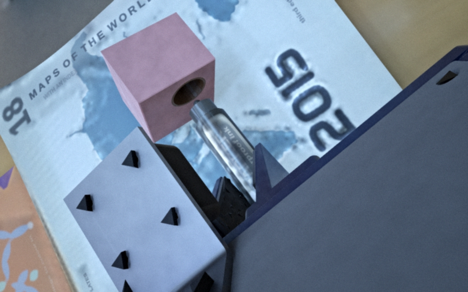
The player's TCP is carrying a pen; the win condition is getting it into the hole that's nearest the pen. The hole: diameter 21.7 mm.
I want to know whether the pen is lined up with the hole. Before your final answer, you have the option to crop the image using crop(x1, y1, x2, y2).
crop(130, 70, 290, 230)
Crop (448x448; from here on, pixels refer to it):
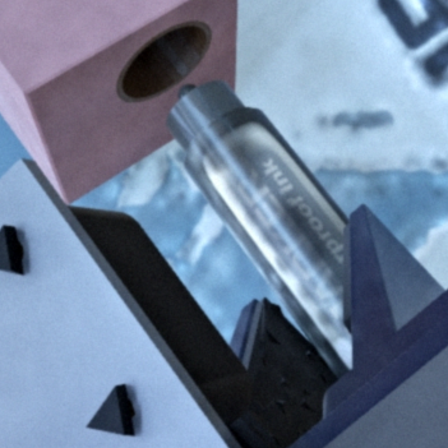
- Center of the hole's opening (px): (164, 62)
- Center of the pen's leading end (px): (183, 87)
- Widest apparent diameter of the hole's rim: 101 px
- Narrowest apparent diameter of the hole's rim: 46 px
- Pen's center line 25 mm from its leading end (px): (249, 173)
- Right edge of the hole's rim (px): (204, 31)
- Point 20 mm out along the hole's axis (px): (219, 131)
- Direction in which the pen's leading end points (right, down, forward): [-0.58, -0.75, 0.31]
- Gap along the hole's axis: 0.007 m
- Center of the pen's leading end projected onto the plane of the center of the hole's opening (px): (164, 63)

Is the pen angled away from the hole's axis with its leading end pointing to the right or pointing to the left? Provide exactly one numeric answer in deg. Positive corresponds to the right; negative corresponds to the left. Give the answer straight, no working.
+1

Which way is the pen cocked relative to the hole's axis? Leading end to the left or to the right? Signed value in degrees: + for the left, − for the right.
-1
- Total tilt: 3°
